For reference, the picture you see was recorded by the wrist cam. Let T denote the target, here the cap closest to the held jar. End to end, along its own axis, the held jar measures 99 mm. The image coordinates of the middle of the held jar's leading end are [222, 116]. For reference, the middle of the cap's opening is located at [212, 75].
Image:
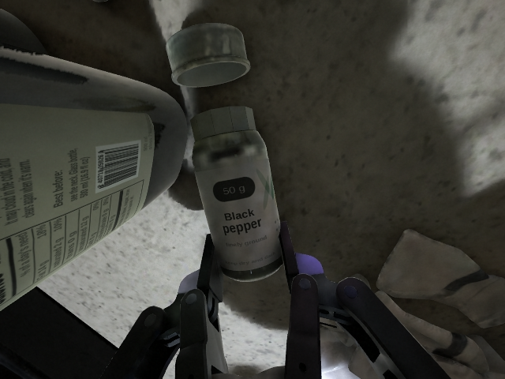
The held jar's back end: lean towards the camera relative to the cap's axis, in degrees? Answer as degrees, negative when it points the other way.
7

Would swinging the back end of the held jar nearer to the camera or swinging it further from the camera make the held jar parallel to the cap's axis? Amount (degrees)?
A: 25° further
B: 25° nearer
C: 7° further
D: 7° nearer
C

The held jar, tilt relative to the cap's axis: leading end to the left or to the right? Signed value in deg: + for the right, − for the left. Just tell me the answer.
1

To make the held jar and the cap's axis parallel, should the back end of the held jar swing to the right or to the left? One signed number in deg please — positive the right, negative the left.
1

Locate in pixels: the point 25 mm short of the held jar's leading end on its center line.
[230, 158]

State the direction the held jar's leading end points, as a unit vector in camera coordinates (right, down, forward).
[-0.19, -0.97, -0.15]

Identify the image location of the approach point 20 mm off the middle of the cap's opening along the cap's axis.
[221, 113]

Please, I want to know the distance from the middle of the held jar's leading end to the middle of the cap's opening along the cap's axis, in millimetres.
21.5

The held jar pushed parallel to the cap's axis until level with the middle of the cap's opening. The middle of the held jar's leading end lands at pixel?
[212, 76]

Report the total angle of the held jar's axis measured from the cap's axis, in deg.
7
